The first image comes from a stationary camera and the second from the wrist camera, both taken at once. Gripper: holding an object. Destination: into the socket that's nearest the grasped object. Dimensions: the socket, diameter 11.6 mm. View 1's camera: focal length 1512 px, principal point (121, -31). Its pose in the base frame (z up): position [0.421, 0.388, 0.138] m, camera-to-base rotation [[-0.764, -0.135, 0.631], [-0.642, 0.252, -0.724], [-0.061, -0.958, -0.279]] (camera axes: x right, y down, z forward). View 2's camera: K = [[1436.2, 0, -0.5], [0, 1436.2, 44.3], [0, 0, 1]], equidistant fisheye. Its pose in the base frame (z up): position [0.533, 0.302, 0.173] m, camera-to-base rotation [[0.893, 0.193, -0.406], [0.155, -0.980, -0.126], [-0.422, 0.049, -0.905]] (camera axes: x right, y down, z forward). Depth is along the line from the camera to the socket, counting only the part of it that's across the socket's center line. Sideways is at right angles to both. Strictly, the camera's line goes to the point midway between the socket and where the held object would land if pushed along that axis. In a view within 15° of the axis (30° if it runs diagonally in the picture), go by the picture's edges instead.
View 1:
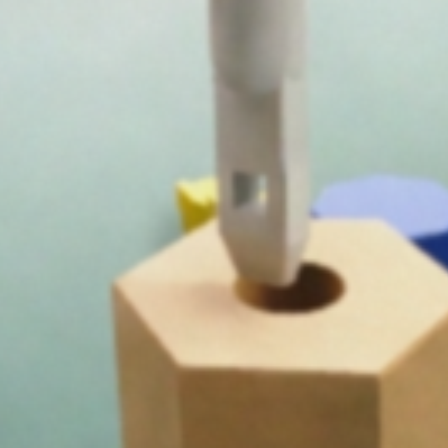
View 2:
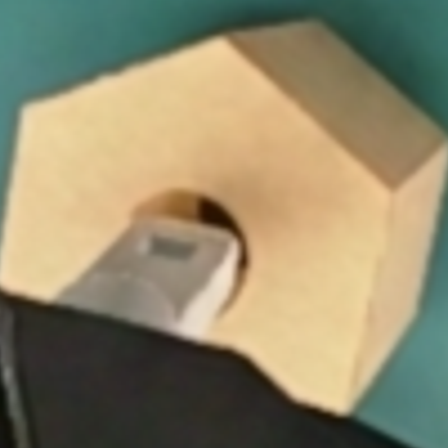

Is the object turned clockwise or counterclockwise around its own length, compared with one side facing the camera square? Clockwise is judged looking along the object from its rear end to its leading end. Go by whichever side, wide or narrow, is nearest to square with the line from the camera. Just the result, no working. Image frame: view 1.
clockwise
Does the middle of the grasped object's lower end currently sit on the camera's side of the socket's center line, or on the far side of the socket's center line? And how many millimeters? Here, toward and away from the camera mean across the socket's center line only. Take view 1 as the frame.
1.2 mm to the camera's side
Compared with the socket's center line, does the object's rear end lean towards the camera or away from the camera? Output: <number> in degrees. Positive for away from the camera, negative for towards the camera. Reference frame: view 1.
8.4
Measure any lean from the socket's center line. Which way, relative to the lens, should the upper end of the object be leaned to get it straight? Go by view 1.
Toward the lens
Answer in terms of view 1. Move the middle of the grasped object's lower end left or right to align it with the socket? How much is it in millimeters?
2.4 mm right
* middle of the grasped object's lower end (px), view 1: (265, 280)
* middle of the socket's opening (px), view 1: (289, 286)
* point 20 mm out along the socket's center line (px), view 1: (283, 105)
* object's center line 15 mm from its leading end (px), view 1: (261, 137)
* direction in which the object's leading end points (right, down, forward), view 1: [0.04, 0.99, 0.14]
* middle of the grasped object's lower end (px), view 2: (196, 236)
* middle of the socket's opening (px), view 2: (181, 258)
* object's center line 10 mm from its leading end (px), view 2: (163, 278)
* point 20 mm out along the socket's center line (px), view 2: (93, 311)
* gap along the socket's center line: 1.4 mm
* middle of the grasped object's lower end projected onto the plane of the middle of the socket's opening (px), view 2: (201, 233)
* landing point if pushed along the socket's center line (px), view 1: (265, 292)
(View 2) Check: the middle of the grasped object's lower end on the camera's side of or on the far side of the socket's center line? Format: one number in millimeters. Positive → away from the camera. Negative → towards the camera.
-2.6
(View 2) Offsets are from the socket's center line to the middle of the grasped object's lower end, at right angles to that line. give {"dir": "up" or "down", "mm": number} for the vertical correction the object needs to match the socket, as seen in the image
{"dir": "down", "mm": 0.9}
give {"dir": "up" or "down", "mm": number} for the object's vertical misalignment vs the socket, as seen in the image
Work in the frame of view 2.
{"dir": "up", "mm": 0.9}
